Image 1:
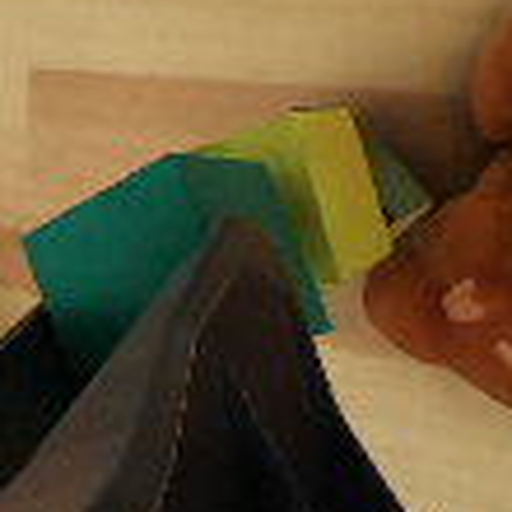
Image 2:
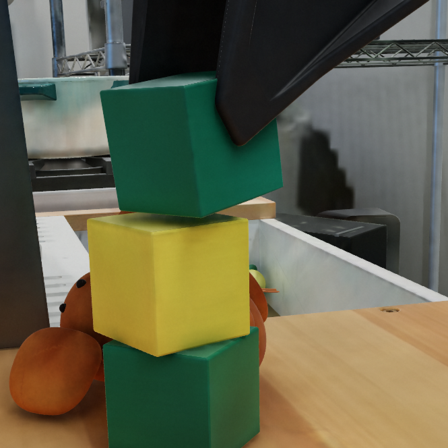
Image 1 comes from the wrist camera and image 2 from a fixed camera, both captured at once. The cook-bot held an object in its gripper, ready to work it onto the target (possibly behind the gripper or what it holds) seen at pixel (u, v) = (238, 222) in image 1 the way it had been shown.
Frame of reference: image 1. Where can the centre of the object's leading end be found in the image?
(227, 279)
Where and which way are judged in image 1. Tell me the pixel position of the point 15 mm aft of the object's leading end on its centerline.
(179, 286)
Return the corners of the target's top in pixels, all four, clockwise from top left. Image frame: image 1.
(140, 166), (290, 111), (344, 282), (190, 323)
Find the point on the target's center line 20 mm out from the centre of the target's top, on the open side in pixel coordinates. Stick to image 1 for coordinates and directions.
(179, 240)
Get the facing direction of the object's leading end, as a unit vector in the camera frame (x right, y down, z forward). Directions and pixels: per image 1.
[0.44, -0.03, 0.90]
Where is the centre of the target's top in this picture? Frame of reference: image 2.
(166, 218)
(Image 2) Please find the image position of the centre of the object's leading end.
(201, 199)
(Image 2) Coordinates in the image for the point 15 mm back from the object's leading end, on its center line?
(193, 138)
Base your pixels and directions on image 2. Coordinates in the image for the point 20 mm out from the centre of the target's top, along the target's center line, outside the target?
(163, 134)
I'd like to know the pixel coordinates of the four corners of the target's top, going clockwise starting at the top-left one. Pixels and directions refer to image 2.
(84, 218), (179, 206), (250, 218), (151, 232)
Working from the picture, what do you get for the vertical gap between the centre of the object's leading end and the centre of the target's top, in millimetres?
3.9
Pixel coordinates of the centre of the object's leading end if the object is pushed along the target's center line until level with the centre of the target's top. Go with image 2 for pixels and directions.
(201, 215)
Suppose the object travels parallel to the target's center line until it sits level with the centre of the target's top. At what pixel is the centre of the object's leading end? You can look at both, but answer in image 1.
(237, 275)
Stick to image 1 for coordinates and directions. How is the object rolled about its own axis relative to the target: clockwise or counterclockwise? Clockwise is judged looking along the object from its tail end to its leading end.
Counterclockwise
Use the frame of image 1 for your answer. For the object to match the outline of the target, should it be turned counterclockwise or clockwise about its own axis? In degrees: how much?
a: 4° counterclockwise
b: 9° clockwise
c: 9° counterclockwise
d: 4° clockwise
b
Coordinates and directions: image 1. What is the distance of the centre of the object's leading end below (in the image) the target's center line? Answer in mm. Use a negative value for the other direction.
+8.3
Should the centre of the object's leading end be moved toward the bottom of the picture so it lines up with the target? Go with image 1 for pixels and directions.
No
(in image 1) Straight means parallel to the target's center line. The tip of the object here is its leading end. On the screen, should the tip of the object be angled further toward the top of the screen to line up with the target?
Yes
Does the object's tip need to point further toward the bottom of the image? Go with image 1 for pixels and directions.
No
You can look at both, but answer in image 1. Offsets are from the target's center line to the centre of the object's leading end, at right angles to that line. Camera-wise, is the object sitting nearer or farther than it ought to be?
farther
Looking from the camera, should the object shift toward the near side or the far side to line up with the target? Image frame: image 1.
Near side
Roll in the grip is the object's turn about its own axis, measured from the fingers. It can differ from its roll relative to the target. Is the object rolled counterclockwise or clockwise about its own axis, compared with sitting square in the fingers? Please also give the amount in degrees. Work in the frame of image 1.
3° counterclockwise
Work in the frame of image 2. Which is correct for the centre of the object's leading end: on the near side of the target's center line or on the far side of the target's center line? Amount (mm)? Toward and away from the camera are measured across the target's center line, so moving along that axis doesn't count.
2.3 mm to the far side
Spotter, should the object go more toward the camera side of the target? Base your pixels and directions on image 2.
Yes
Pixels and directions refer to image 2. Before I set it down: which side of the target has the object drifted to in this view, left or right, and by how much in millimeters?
Right, 8.7 millimeters
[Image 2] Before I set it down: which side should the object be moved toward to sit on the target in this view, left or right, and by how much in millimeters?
Left, 8.7 millimeters
